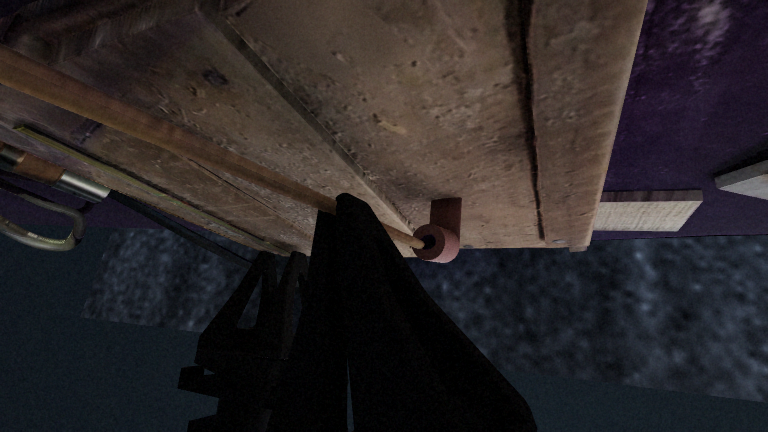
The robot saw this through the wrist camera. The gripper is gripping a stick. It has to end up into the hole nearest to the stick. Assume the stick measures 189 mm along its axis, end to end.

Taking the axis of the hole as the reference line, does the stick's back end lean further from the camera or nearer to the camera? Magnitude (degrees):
nearer, 1 degree
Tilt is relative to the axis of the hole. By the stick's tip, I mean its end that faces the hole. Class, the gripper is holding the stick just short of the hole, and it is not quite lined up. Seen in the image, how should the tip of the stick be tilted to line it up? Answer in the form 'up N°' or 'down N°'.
up 4°
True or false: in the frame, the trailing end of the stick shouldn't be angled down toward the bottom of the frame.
False
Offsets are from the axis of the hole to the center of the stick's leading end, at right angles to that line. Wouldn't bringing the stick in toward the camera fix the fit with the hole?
Yes
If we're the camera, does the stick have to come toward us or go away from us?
toward us
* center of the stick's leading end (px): (420, 244)
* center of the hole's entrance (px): (427, 242)
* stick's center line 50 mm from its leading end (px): (365, 221)
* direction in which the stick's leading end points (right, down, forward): [0.43, 0.22, 0.87]
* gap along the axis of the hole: 5.9 mm
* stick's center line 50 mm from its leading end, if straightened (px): (359, 231)
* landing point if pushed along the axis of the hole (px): (425, 246)
